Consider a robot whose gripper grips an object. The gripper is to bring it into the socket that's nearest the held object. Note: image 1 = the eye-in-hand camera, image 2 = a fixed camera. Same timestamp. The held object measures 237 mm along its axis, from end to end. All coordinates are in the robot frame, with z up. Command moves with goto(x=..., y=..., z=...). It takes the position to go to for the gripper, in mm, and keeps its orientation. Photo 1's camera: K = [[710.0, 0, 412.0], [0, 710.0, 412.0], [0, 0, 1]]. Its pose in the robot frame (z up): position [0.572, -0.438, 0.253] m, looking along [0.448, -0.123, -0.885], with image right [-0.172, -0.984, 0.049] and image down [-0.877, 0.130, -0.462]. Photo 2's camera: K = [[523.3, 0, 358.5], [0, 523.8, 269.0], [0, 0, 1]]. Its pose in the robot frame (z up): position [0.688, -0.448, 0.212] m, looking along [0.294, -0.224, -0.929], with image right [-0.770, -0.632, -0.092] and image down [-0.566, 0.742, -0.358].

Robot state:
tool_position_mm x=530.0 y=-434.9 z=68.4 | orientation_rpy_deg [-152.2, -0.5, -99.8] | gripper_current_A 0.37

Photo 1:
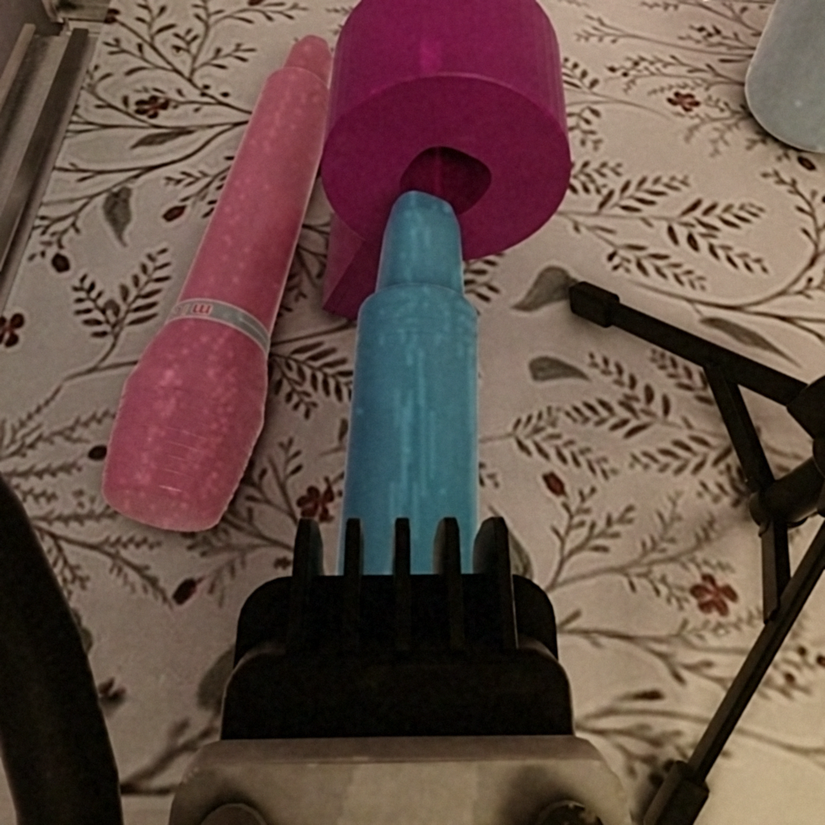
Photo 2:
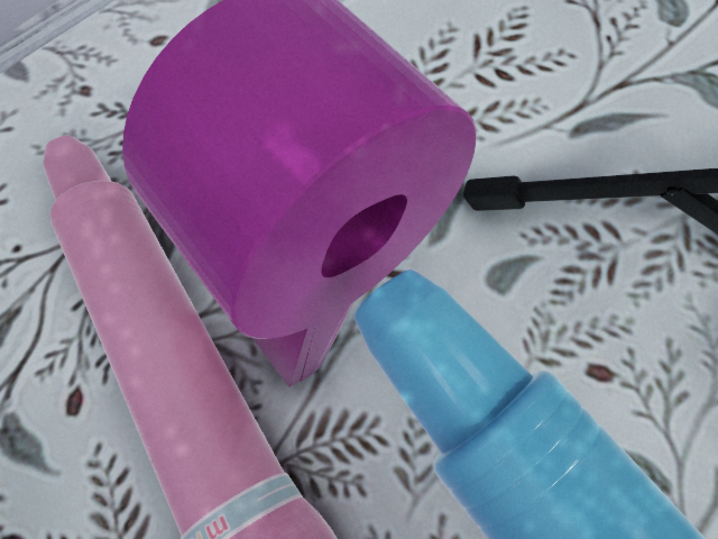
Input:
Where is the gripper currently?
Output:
x=530.0 y=-434.9 z=68.4
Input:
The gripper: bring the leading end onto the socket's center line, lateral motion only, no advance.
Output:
goto(x=528.6, y=-441.6, z=63.7)
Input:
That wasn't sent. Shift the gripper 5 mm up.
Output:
goto(x=530.0, y=-434.9, z=73.4)
